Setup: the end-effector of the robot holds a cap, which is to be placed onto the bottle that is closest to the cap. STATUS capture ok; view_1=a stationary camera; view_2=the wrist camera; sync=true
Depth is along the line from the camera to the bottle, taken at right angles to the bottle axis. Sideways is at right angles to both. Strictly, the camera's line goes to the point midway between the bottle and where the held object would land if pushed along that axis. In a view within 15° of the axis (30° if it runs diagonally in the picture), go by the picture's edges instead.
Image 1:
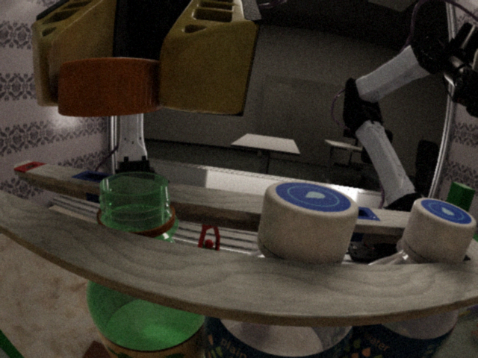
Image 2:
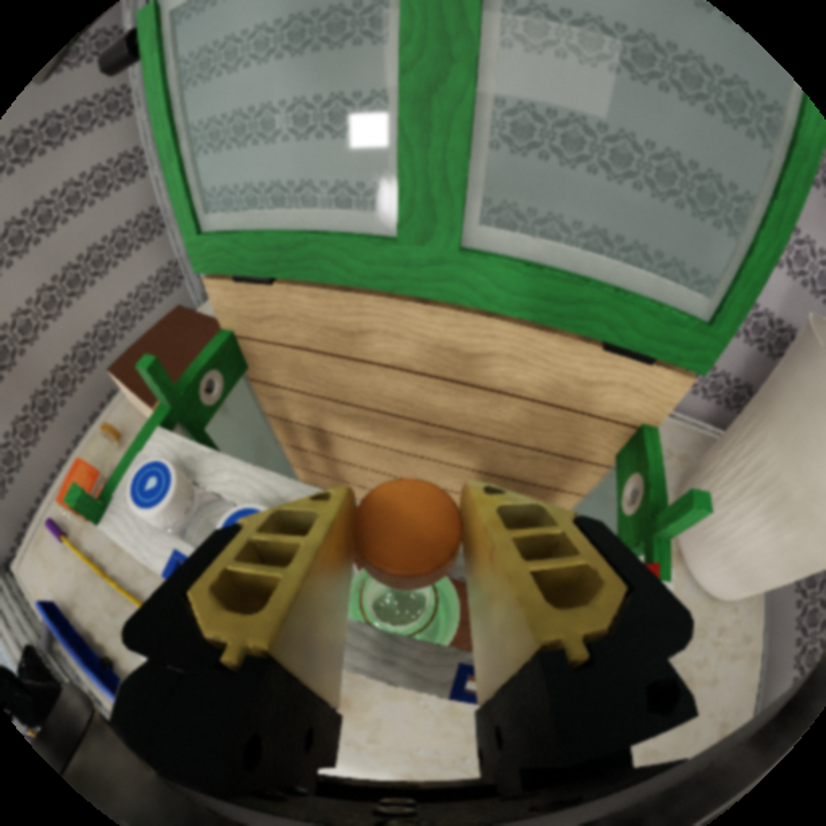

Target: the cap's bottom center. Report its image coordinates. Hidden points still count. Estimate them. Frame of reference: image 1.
[110, 107]
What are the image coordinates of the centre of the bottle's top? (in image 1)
[133, 181]
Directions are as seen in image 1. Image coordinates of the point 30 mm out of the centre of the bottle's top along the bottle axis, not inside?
[134, 93]
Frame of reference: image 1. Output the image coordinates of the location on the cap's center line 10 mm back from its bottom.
[112, 71]
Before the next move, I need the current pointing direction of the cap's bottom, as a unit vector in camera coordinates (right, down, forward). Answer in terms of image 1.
[-0.14, 0.90, 0.41]
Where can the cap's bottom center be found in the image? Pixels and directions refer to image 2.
[407, 541]
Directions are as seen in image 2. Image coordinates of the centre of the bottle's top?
[397, 596]
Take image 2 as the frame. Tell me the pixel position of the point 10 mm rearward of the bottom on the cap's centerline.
[407, 526]
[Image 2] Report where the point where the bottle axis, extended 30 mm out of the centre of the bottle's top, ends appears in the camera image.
[396, 582]
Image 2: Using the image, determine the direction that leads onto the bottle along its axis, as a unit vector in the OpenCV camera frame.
[-0.02, 0.61, 0.79]
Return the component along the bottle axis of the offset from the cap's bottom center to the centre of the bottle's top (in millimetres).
25.8 mm
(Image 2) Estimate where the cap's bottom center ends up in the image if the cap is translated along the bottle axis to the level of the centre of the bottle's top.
[407, 561]
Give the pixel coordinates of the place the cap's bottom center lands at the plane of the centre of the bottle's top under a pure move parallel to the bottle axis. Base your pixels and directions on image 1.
[113, 195]
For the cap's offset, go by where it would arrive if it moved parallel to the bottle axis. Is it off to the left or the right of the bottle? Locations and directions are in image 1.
left
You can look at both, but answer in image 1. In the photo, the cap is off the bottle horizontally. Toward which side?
The left side
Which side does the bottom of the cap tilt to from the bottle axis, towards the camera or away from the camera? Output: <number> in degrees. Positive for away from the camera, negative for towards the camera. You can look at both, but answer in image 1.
+7
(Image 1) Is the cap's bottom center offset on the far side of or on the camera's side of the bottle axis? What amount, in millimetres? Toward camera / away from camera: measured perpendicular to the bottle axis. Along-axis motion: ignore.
camera's side, 11.3 mm
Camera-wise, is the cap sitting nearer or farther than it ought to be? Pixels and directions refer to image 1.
nearer
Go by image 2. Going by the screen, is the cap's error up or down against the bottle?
The error is up on the screen.
